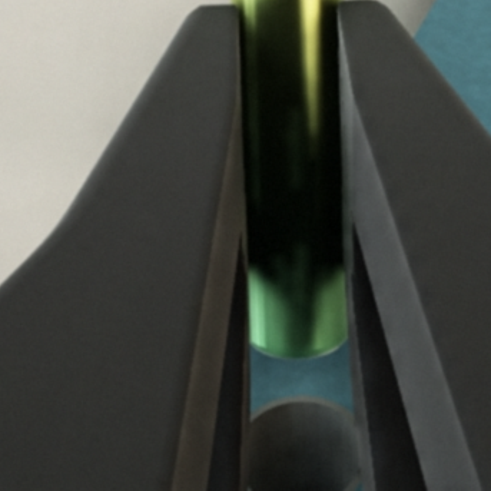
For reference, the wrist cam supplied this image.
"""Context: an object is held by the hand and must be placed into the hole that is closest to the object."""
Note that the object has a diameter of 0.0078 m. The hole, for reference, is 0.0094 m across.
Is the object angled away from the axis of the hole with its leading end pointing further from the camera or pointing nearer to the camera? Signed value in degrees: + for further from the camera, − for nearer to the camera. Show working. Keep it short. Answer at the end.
If it were straight, the object would be seen about 43° from end-on
It's seen about 59° from end-on
Its rear end leans 59 - 43 = 16° further from the camera, so its leading end points nearer to the camera
Answer: -16

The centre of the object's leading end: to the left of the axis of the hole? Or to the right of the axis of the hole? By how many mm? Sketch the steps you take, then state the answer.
Leading end at (298, 343), hole at (299, 452)
Gap along the axis ≈ 11.8 mm
Pushed straight in, it lands at (305, 456)
Its miss has a component of 5.6 px to the right
Scale that way ≈ 13.46 px/mm
Offset = 5.6 / 13.46 = 0.4 mm
Answer: right, 0.4 mm

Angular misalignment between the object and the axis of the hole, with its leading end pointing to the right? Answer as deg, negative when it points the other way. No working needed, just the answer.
-1
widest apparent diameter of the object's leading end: 110 px
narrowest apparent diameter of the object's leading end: 59 px
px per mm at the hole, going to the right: 13.4
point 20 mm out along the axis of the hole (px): (287, 252)
